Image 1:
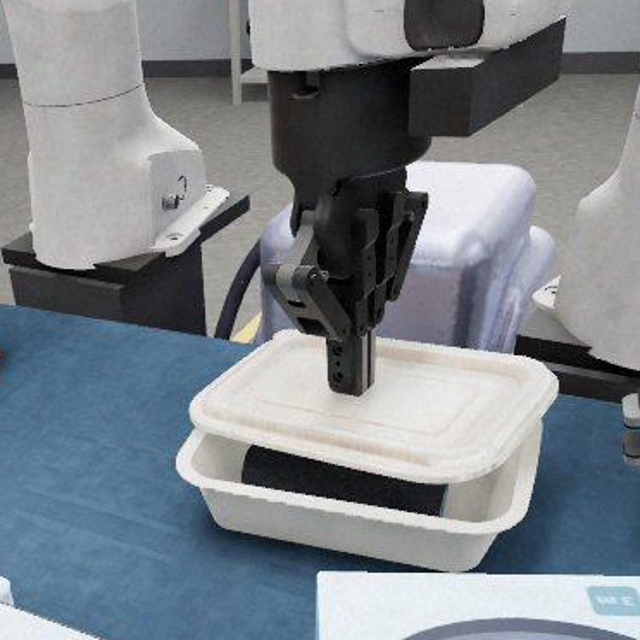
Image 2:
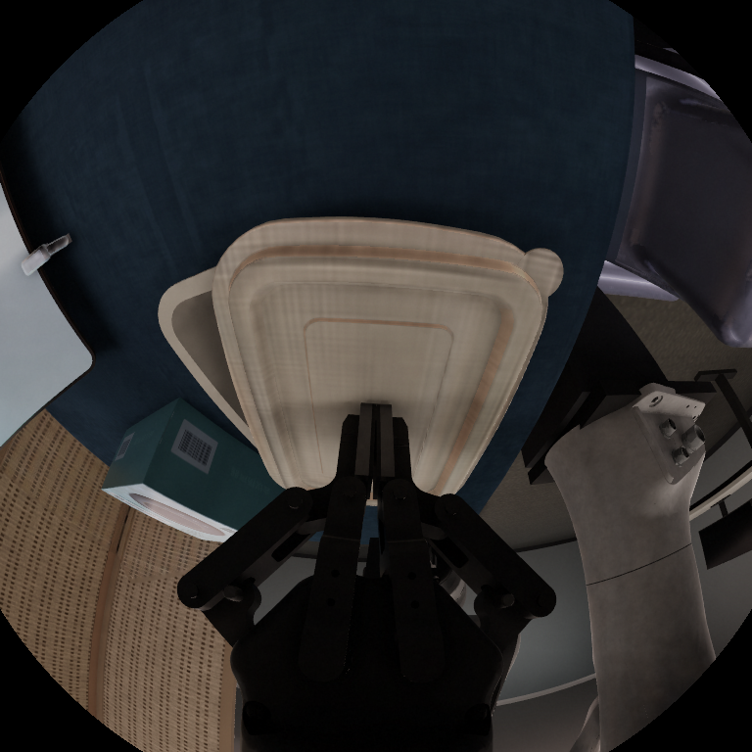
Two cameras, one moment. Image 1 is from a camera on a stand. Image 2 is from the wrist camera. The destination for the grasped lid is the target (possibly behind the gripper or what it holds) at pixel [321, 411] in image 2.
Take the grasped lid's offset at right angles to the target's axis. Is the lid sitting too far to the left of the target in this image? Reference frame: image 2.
No

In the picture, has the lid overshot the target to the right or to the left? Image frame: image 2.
It has overshot to the right.

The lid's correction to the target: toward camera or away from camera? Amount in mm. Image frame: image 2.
Away from camera, 13.2 mm.

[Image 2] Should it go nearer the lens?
No

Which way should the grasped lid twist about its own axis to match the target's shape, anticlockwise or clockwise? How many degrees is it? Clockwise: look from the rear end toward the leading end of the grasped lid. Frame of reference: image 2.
Anticlockwise, 15°

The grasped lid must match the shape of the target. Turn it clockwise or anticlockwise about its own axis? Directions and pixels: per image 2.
Anticlockwise

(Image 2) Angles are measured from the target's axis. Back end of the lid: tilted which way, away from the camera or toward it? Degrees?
Toward the camera, 5°

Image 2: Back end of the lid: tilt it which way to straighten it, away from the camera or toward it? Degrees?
Away from the camera, 5°
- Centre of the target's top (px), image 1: [354, 441]
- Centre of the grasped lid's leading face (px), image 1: [361, 399]
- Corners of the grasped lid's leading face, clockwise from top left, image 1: [165, 423], [284, 332], [579, 372], [475, 497]
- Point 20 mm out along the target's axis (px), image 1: [356, 410]
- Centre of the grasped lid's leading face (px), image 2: [370, 417]
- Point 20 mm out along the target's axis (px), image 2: [316, 443]
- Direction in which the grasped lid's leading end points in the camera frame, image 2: [0.03, -0.66, 0.75]
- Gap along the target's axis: 9.7 mm
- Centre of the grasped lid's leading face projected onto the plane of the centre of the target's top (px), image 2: [371, 402]
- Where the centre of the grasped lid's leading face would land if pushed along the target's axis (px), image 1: [360, 413]
